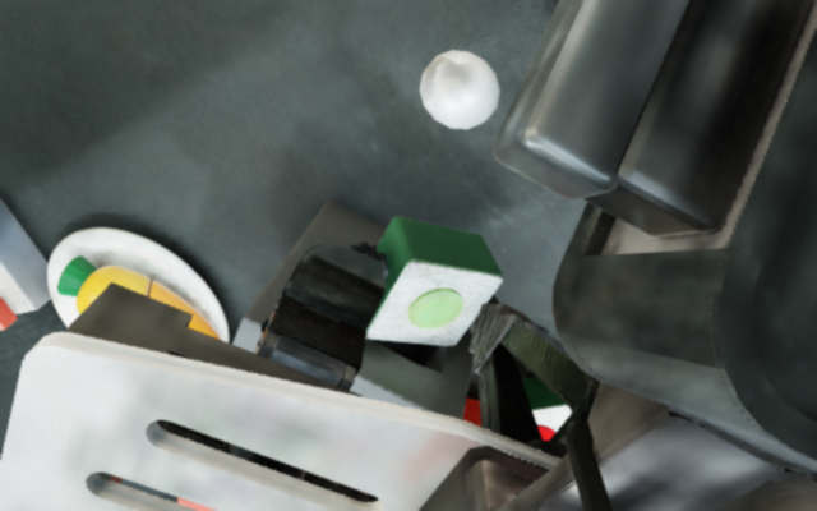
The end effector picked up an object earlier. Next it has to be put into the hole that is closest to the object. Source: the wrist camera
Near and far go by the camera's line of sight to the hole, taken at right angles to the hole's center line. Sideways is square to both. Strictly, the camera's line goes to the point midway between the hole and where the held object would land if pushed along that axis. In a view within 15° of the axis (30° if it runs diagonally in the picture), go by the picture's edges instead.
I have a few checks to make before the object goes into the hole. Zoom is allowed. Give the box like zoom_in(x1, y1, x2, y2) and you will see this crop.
zoom_in(270, 190, 490, 410)
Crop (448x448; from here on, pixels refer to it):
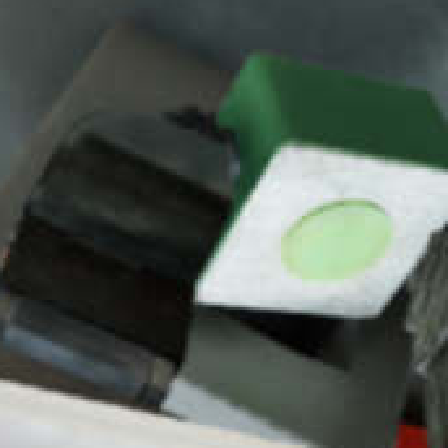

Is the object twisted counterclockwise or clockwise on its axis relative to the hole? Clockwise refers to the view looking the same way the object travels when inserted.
counterclockwise

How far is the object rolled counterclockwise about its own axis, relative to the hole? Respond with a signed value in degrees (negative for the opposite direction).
29.8

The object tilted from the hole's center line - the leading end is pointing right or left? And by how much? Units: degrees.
left, 0.2 degrees

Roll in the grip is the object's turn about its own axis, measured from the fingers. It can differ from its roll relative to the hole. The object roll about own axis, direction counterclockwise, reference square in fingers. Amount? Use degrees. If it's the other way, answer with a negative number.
22.9

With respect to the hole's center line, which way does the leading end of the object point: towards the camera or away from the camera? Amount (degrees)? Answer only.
towards, 1.1 degrees
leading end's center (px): (269, 265)
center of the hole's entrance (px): (260, 277)
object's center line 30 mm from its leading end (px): (346, 145)
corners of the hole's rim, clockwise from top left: (180, 184), (369, 282), (347, 378), (137, 270)
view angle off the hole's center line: 49.2 degrees
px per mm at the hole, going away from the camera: 3.7
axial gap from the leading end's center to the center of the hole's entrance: 3.6 mm
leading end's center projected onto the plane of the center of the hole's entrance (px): (261, 277)
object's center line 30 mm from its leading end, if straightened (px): (345, 146)
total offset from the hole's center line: 0.2 mm
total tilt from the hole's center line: 1.1 degrees
